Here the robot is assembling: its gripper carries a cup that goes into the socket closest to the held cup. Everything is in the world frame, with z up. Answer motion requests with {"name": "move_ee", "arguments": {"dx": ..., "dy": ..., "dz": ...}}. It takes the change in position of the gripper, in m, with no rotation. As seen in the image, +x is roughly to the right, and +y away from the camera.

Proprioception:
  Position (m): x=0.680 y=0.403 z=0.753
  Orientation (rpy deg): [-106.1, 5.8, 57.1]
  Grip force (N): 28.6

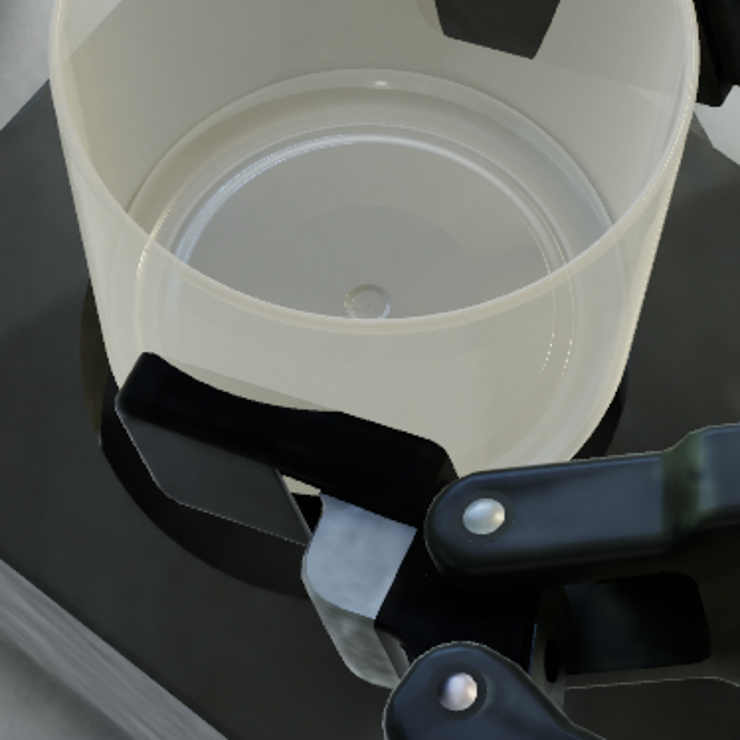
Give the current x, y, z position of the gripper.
x=0.680 y=0.403 z=0.753

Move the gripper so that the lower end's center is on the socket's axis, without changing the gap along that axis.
{"name": "move_ee", "arguments": {"dx": -0.001, "dy": 0.003, "dz": 0.000}}

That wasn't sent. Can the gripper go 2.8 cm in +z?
{"name": "move_ee", "arguments": {"dx": 0.000, "dy": 0.000, "dz": 0.028}}
